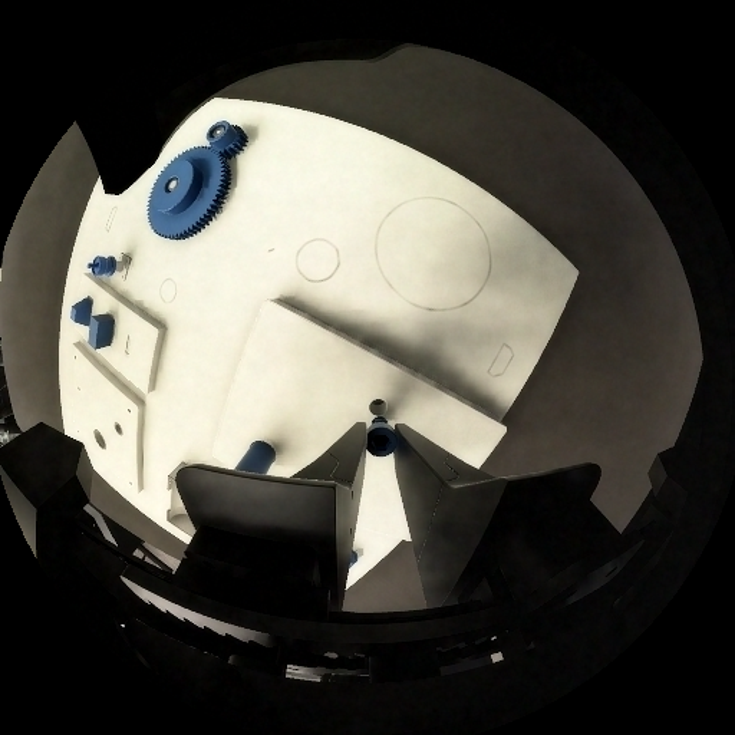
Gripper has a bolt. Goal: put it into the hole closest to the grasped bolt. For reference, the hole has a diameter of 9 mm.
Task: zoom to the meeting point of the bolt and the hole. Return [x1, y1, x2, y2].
[320, 370, 470, 520]
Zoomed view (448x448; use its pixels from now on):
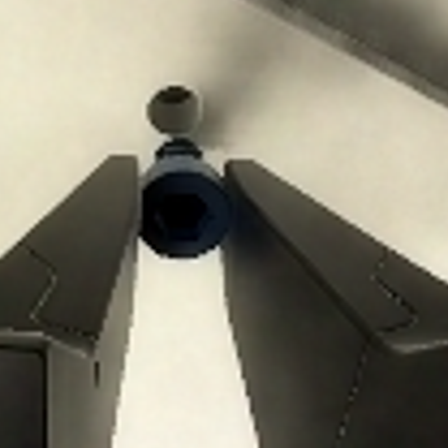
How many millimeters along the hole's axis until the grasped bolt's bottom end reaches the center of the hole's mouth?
5 mm
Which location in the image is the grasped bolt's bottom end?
[178, 160]
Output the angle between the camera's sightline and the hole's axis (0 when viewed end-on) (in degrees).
23
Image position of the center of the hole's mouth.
[174, 111]
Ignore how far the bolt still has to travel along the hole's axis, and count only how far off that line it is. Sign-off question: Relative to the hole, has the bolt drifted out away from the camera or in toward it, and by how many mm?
Out away from the camera, 7 mm
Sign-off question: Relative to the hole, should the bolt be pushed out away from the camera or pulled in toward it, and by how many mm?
In toward the camera, 7 mm
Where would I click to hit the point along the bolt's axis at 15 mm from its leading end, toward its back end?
[180, 187]
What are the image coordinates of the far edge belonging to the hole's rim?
[176, 136]
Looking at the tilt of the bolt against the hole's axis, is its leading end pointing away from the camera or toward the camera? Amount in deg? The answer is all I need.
11° away
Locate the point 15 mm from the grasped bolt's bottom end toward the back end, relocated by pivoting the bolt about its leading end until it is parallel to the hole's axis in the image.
[182, 205]
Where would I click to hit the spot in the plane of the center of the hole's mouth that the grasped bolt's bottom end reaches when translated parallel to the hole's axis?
[177, 147]
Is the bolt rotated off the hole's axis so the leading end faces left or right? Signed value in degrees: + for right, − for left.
0
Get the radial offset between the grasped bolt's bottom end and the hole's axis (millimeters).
7
